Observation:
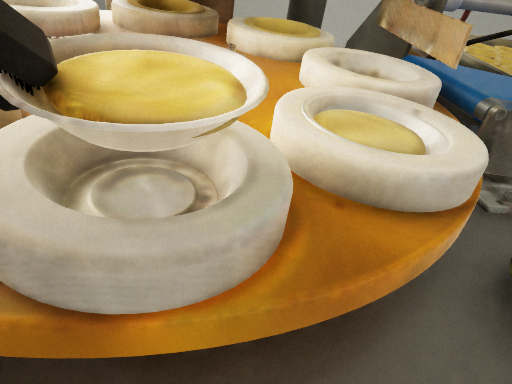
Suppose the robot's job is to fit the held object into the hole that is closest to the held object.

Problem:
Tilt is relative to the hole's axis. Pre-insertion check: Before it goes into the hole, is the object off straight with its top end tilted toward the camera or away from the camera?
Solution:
Its top end is tilted 2° toward the camera.
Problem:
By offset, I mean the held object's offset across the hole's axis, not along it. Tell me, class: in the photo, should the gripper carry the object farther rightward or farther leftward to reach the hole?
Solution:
It should carry it farther leftward.
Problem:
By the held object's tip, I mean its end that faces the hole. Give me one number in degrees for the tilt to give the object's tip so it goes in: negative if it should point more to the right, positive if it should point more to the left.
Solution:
+3°
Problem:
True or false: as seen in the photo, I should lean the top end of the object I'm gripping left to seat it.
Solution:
False
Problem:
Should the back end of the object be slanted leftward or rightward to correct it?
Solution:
It should be slanted rightward.
